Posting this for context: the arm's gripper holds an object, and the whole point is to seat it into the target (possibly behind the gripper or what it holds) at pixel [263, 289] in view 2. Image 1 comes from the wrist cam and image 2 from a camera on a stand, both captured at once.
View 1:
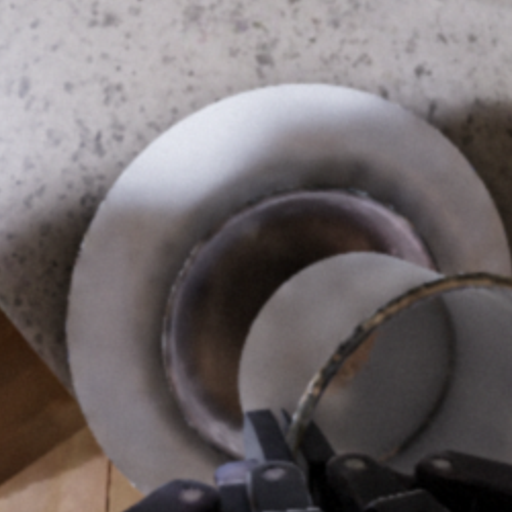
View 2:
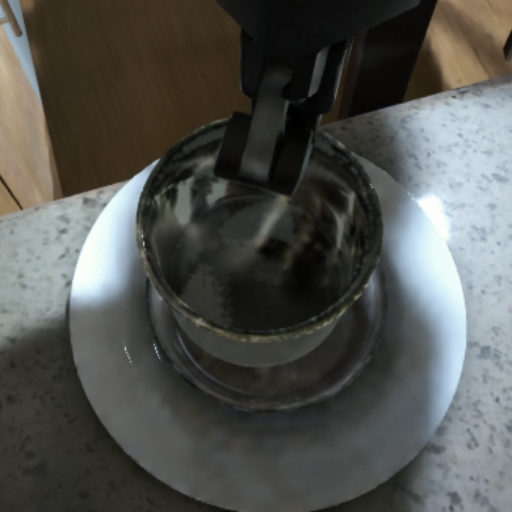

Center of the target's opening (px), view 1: x=316, y=339
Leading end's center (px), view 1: x=352, y=369
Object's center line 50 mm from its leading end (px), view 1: x=410, y=418
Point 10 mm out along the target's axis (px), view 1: x=323, y=345
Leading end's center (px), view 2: x=255, y=277
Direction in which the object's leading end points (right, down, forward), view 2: [0.12, 0.41, 0.91]
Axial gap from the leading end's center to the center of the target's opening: 32.0 mm
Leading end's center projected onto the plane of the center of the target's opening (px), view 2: x=254, y=295
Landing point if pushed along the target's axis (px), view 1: x=327, y=347
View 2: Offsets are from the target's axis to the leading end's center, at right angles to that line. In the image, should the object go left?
No
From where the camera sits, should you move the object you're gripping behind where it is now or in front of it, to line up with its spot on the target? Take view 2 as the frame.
Behind
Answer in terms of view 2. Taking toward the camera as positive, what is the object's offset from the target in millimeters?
4.1 mm
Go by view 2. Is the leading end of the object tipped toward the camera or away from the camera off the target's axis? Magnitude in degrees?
Away, 1°
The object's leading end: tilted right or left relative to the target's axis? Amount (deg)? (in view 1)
Left, 1°
